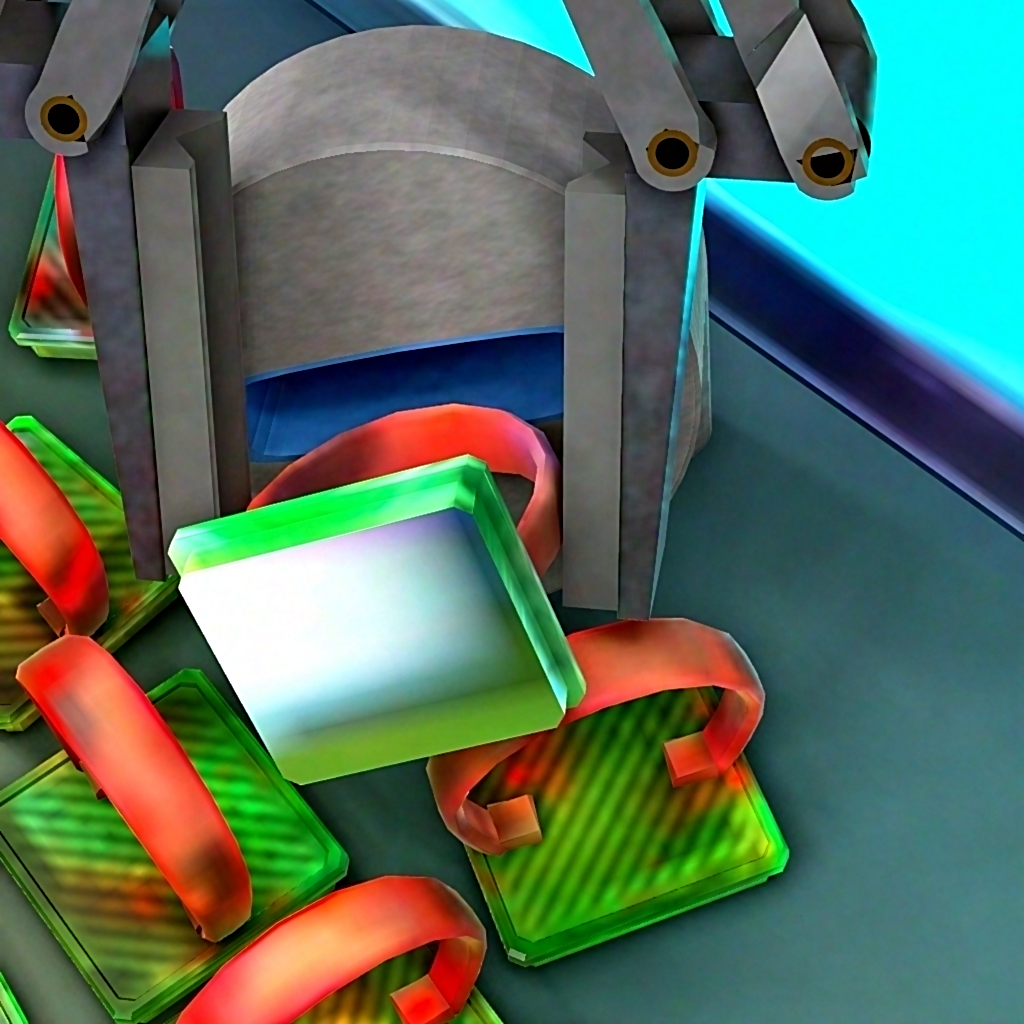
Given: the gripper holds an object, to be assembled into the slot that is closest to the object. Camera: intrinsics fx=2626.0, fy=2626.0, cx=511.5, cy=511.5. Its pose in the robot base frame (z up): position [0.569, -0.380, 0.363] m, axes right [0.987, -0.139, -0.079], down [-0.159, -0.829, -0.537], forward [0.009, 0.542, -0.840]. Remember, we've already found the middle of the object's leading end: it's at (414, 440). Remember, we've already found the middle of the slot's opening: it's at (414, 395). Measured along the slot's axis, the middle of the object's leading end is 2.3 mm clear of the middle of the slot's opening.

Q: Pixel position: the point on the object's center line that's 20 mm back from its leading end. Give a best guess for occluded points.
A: (398, 523)
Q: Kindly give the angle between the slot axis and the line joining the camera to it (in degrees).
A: 36
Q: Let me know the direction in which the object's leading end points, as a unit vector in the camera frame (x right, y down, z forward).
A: [0.08, -0.60, 0.80]
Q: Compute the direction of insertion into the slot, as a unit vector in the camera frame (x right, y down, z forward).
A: [0.08, -0.61, 0.79]
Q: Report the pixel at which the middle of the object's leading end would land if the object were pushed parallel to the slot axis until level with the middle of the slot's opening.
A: (416, 431)
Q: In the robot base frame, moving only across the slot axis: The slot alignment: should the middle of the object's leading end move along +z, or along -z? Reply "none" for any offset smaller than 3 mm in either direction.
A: +z
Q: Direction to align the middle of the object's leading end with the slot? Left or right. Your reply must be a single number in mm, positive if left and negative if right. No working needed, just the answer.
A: 1.2
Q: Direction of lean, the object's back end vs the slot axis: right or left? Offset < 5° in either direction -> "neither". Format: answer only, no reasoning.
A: neither
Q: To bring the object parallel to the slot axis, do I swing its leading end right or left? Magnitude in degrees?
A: 0°
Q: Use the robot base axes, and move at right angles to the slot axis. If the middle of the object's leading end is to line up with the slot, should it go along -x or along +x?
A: +x
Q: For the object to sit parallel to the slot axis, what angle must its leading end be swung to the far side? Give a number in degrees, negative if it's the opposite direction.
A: -1
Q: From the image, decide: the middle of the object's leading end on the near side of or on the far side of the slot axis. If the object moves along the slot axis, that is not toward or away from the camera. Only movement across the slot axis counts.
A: Far side
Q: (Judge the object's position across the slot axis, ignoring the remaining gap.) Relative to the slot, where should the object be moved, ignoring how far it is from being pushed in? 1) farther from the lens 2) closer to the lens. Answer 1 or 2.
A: 2
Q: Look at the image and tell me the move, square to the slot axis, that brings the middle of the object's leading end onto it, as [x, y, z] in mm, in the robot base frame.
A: [0.7, 2.1, 5.9]
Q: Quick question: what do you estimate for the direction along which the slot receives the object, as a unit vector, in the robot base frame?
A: [0.19, 0.92, -0.34]
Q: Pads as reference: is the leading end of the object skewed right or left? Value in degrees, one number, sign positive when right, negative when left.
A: -4
